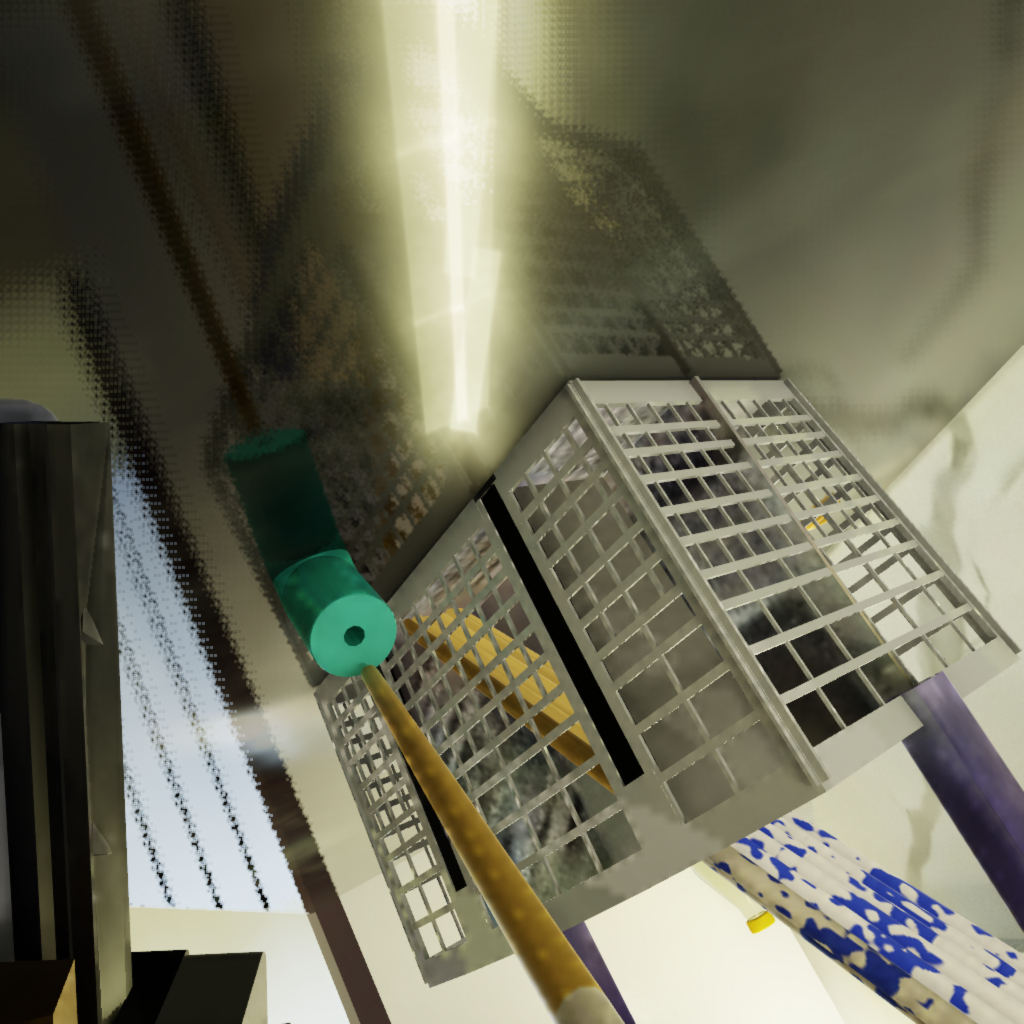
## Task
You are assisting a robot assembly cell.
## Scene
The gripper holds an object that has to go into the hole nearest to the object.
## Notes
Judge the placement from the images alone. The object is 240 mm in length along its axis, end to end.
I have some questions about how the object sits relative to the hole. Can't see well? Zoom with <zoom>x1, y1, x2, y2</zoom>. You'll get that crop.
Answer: <zoom>310, 580, 450, 720</zoom>
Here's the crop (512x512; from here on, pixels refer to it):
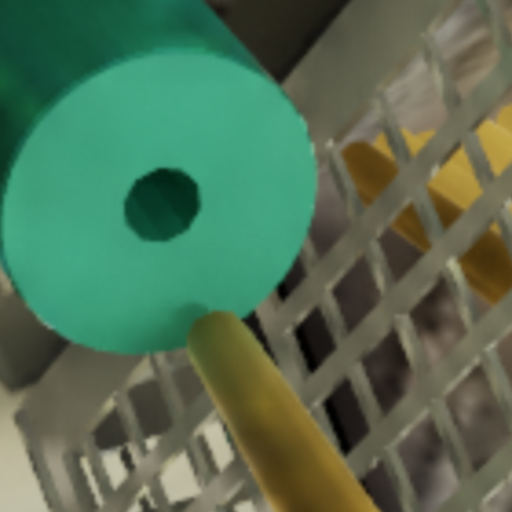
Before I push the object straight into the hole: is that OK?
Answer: No. Swing the object's tail end 6.1° right and 8.9° down in the image, pivoting on its leading end. Shift the object 2.5 mm left and 9.8 mm up in the image. Then guide it straight in.
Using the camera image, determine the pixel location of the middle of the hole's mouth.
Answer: (162, 205)
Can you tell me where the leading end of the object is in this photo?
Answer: (215, 336)
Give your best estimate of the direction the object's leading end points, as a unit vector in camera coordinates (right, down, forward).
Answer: [-0.33, -0.12, 0.94]
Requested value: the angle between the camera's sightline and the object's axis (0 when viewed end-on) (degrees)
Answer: 19.8
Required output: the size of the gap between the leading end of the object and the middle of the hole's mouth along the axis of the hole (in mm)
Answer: 3.7
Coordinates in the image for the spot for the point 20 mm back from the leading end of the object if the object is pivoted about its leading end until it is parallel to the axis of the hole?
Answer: (298, 454)
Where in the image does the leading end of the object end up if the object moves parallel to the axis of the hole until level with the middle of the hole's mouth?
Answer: (200, 316)
